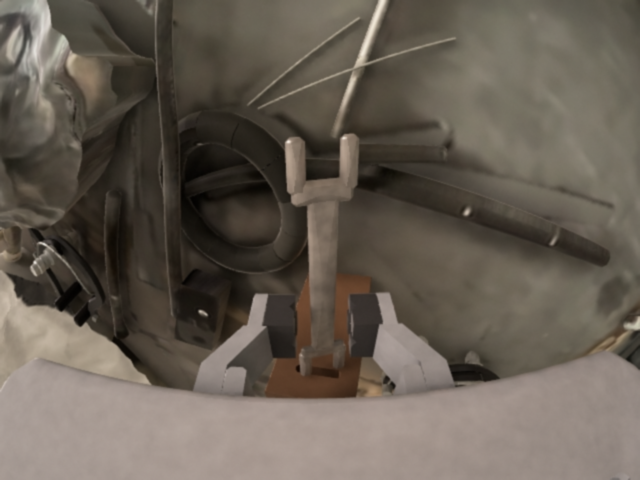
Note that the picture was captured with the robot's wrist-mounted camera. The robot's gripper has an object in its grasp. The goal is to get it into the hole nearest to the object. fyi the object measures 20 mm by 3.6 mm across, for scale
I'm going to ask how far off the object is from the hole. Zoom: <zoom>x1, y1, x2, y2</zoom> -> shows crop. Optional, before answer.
<zoom>250, 250, 440, 440</zoom>
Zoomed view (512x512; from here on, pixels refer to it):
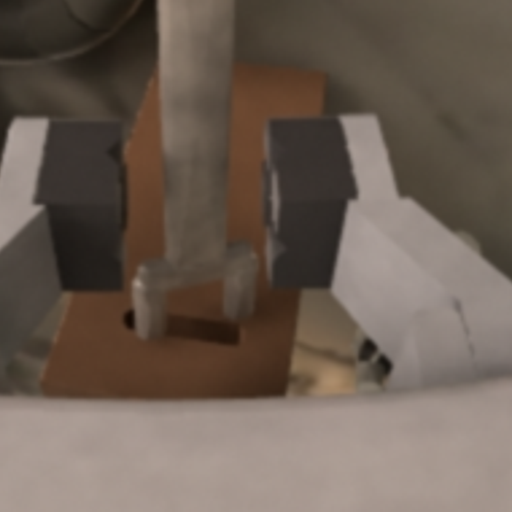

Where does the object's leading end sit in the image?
(195, 324)

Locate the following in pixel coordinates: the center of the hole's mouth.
(183, 327)

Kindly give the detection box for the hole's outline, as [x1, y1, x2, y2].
[122, 308, 246, 345]

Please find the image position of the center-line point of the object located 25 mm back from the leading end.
(195, 229)

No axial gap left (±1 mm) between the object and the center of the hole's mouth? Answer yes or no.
yes

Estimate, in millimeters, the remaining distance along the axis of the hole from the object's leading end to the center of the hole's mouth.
0.7 mm

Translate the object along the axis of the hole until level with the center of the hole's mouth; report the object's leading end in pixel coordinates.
(195, 326)

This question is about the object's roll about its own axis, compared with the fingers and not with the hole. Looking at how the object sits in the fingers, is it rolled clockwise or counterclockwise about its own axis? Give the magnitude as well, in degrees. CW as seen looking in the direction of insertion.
15 degrees counterclockwise

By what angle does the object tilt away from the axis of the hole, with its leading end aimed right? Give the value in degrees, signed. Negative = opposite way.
-1

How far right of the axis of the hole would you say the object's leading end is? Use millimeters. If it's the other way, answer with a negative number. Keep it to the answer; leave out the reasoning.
2.0

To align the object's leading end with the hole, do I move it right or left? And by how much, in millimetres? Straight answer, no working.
2.0 mm left

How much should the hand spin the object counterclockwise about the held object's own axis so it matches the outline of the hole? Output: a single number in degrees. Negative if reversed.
-27

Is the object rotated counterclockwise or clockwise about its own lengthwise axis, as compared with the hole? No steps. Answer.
counterclockwise

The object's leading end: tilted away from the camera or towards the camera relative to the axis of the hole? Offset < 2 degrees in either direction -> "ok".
ok

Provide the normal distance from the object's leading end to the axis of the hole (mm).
2.0
